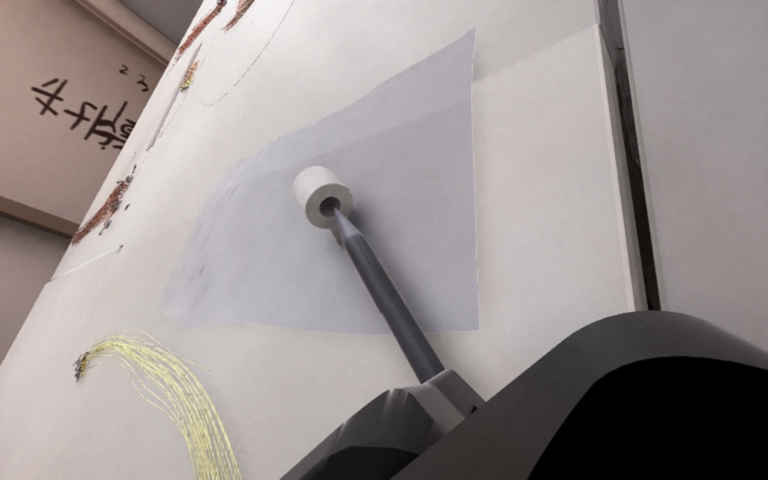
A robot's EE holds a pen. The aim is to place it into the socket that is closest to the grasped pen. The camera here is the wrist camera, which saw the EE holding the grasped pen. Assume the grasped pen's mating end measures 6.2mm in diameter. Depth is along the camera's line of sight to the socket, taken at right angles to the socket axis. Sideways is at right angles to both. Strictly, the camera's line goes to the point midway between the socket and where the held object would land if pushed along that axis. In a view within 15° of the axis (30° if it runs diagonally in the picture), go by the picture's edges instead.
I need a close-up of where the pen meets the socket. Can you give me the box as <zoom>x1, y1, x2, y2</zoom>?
<zoom>270, 150, 370, 250</zoom>
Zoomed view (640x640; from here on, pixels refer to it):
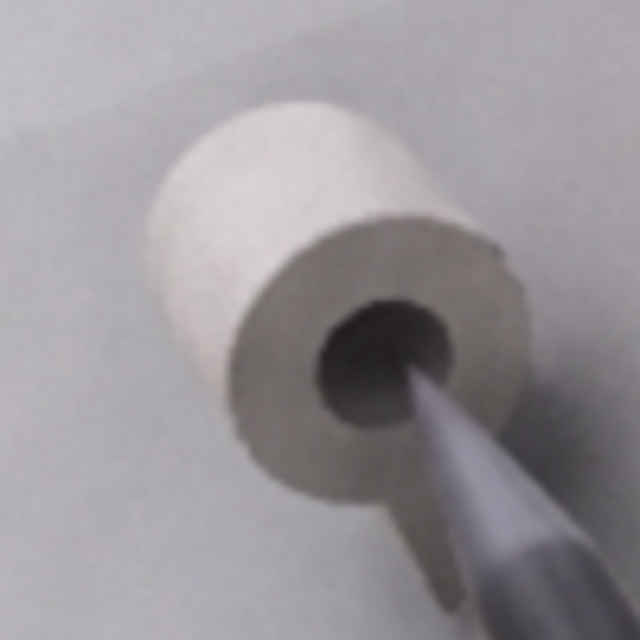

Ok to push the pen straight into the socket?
No. Tilt the pen's rear end 5.0 deg to the right and 5.1 deg toward the viewer, pivoting on its leading end. Then slide it straight in.
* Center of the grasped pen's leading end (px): (410, 369)
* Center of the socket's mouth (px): (385, 365)
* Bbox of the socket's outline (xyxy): [316, 299, 452, 429]
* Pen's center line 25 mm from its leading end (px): (540, 591)
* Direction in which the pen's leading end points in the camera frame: [-0.41, -0.61, 0.68]
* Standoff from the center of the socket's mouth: 1 mm
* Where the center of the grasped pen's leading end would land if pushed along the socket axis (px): (406, 364)
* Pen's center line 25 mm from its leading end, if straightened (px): (551, 549)
